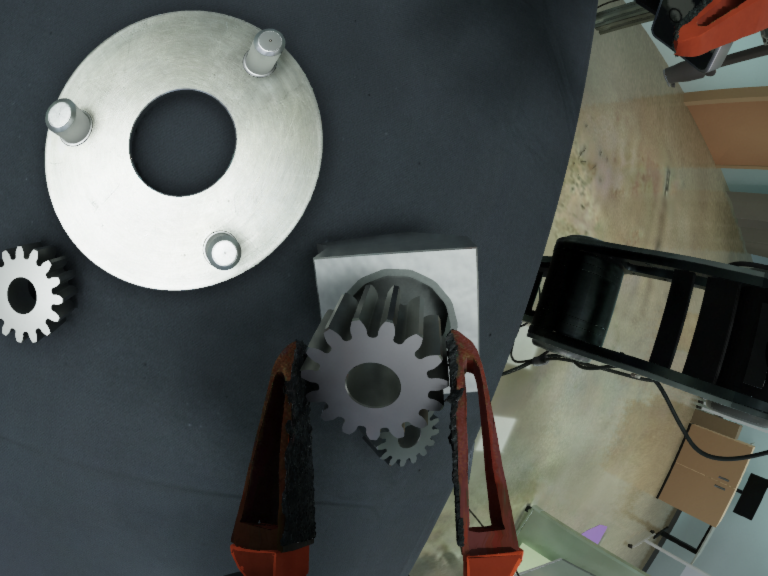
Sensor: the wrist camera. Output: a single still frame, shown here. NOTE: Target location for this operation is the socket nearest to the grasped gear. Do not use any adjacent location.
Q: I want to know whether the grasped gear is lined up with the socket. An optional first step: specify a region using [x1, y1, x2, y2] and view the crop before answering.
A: [290, 170, 530, 410]
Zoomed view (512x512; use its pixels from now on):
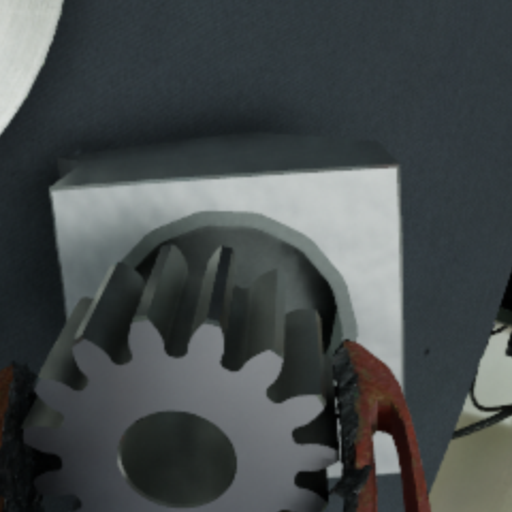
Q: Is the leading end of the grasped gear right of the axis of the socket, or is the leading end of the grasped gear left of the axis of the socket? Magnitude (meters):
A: Left, 0.004 m
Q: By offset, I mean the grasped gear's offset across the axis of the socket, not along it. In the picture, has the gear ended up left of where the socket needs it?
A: Yes
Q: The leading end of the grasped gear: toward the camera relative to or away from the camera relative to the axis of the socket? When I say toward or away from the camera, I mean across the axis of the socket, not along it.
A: Toward
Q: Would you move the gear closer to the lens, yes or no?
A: No
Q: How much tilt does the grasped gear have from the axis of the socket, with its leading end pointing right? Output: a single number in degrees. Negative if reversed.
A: 0
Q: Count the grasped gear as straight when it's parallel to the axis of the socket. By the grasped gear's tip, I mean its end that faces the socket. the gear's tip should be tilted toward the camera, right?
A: no
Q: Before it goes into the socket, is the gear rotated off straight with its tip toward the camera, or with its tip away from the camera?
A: It's rotated with its tip toward the camera.
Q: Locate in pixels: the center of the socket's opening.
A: (226, 338)
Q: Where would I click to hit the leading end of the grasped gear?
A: (196, 368)
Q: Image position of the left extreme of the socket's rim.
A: (112, 318)
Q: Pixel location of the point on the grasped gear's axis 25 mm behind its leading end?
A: (176, 460)
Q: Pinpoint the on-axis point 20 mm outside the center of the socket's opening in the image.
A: (220, 380)
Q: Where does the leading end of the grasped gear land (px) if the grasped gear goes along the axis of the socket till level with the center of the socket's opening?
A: (208, 311)
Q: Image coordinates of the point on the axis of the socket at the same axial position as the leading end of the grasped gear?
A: (217, 399)
